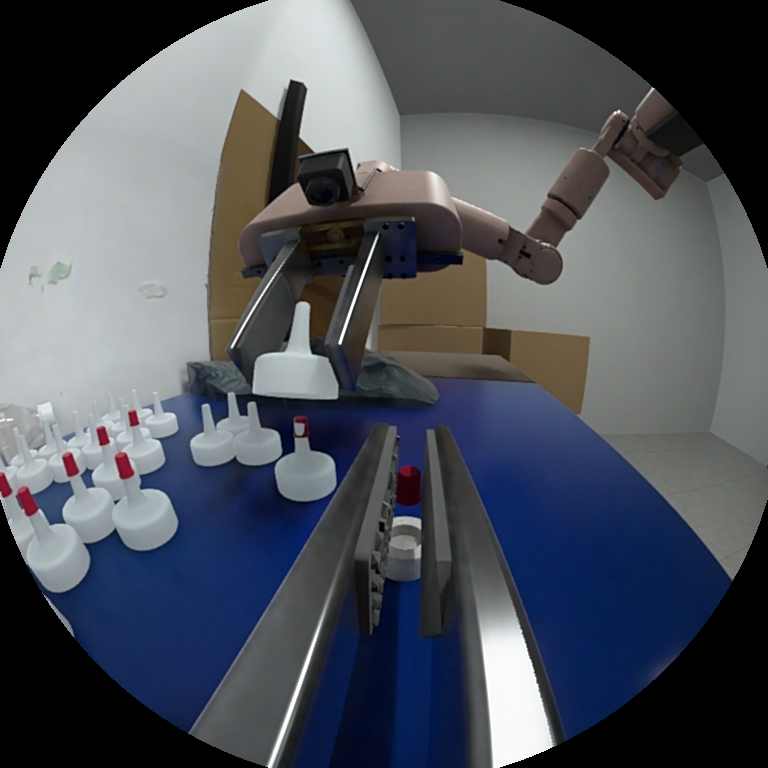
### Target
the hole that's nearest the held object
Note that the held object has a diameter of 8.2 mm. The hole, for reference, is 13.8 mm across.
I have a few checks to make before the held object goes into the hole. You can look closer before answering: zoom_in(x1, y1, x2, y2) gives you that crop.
zoom_in(330, 450, 530, 650)
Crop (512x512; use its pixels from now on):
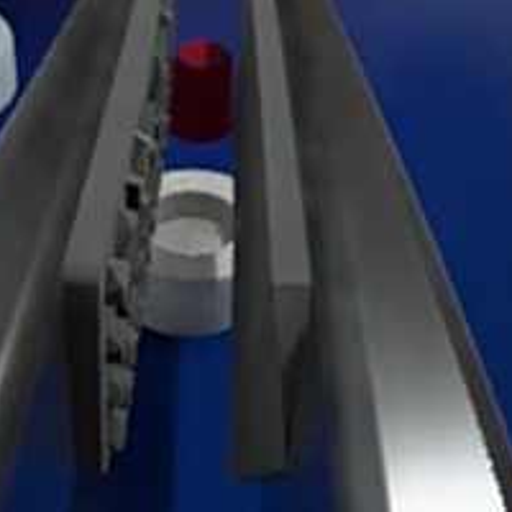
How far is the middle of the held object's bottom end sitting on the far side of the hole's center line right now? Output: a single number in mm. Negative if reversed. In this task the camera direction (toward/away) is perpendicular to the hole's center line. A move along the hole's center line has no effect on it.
-6.4
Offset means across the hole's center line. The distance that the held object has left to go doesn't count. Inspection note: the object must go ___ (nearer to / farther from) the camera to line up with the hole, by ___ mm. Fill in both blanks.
Farther from, 6.4 mm
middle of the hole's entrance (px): (192, 221)
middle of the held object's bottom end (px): (199, 123)
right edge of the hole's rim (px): (240, 222)
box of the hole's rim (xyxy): [143, 190, 240, 254]
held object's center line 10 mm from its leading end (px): (203, 53)
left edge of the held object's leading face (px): (164, 121)
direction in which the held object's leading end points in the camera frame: [-0.02, 0.97, 0.24]
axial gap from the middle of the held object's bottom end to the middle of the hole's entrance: 22.8 mm
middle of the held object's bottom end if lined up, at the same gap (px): (199, 93)
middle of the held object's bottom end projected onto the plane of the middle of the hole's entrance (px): (191, 252)
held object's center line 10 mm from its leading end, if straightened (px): (202, 52)
